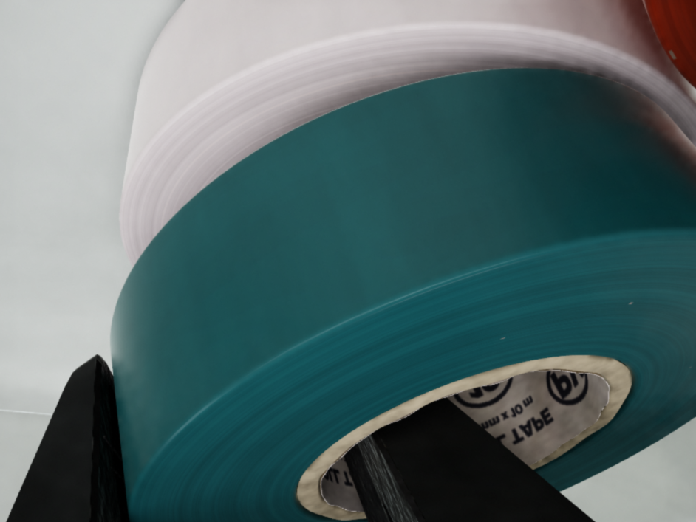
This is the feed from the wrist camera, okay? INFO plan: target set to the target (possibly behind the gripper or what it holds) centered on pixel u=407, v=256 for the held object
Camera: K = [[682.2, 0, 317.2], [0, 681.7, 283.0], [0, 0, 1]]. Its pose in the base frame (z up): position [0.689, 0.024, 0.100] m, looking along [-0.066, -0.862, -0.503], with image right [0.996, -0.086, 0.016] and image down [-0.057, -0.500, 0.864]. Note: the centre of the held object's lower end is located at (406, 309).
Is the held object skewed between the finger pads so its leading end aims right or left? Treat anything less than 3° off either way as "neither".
neither

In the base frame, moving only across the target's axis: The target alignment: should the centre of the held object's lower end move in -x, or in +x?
+x

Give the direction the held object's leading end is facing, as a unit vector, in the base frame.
[-0.25, -0.07, -0.96]

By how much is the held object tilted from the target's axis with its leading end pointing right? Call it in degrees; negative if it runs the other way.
-15

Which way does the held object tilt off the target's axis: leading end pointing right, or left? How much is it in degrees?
left, 15°

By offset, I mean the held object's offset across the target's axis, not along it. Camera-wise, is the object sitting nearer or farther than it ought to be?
nearer

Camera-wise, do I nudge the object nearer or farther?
farther

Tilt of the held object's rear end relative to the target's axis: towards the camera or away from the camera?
towards

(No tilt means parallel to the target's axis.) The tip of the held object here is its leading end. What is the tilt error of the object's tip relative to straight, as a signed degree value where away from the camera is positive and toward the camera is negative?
+3°

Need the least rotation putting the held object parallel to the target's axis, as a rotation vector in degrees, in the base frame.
[4, -15, 0]

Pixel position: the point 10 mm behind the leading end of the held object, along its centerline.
(435, 379)

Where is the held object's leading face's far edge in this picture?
(420, 416)

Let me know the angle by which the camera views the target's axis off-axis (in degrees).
58°

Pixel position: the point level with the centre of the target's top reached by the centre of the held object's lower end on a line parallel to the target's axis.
(400, 241)

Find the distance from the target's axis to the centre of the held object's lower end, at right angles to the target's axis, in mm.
4.0 mm
